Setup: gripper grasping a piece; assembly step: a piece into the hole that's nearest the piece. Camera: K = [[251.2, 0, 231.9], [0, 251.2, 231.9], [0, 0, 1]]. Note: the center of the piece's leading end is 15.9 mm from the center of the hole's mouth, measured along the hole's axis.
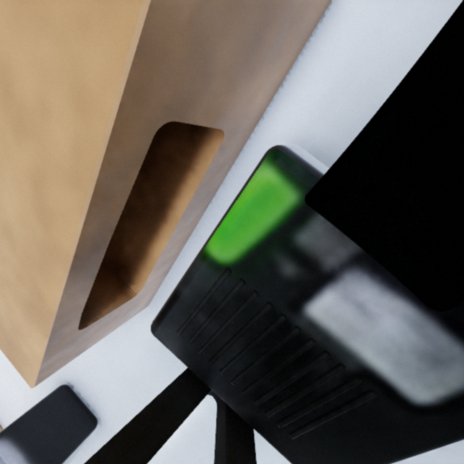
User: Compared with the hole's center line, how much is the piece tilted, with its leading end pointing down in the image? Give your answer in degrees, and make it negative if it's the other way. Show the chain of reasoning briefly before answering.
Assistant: Leading end at (210, 245)
50 mm back along its center line: (349, 362)
If it were straight, that would be at (350, 371)
The difference has a component of 7.3 px up in the image
At about 3.78 px/mm, that's 7.3 / 3.78 = 1.9 mm
Its back end leans asin(1.9 / 50) = 2° that way, so its leading end points down in the image
Final answer: 2

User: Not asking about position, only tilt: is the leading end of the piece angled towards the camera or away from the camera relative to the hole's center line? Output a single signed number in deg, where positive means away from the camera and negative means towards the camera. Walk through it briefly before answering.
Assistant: Leading end at (210, 245)
50 mm back along its center line: (349, 362)
If it were straight, that would be at (350, 371)
The difference has a component of 5.7 px away from the camera
At about 1.92 px/mm, that's 5.7 / 1.92 = 3.0 mm
Its back end leans asin(3.0 / 50) = 3° that way, so its leading end points towards the camera
Final answer: -3

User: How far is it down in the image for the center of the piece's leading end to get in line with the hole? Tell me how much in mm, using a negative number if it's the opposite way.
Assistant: 12.4
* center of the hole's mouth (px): (144, 241)
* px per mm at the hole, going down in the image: 3.4
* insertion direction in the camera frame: [-0.74, -0.65, 0.18]
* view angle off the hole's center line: 67 deg
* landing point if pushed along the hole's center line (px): (172, 211)
